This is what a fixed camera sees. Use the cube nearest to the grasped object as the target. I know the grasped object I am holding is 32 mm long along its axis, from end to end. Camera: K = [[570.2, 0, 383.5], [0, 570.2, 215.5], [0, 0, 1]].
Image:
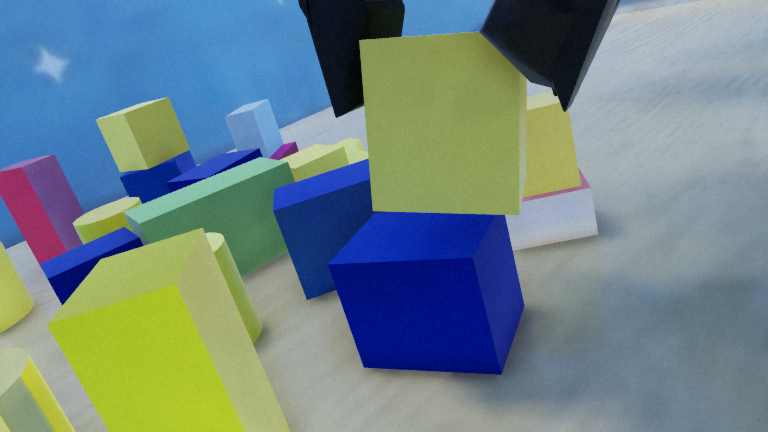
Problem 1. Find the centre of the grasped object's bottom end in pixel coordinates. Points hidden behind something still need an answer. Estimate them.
(455, 192)
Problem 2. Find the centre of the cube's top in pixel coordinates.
(416, 232)
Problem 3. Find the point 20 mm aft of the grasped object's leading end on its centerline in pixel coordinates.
(453, 94)
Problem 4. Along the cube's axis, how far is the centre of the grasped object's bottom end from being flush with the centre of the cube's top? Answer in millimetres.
12.0 mm
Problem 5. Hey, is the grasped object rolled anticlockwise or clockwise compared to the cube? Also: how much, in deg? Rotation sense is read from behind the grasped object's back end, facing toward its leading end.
8.7° anticlockwise
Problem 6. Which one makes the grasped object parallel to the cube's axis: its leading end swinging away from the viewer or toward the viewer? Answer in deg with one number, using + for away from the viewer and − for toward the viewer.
4.0
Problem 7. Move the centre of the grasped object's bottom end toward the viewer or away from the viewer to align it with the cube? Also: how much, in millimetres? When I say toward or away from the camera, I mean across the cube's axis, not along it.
12.8 mm away
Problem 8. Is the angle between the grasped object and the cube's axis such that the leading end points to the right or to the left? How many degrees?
12.2° left
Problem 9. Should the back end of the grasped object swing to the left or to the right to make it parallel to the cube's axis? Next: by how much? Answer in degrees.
12.2° left
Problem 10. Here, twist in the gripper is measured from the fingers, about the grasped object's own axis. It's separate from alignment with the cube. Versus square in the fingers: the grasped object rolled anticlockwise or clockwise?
anticlockwise
